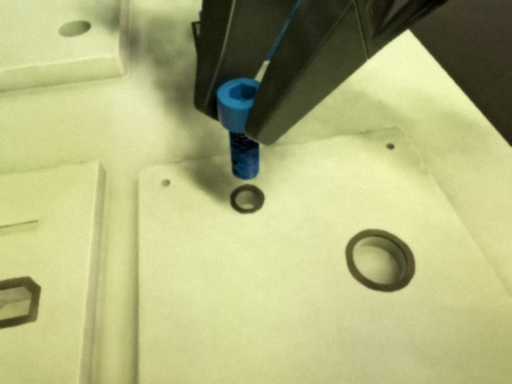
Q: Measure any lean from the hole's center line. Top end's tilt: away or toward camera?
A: away
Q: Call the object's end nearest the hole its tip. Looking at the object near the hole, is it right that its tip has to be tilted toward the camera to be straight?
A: No
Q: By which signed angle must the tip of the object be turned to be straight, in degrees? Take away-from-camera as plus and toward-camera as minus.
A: +4°
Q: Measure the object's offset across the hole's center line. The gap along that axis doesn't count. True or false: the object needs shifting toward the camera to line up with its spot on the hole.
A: False
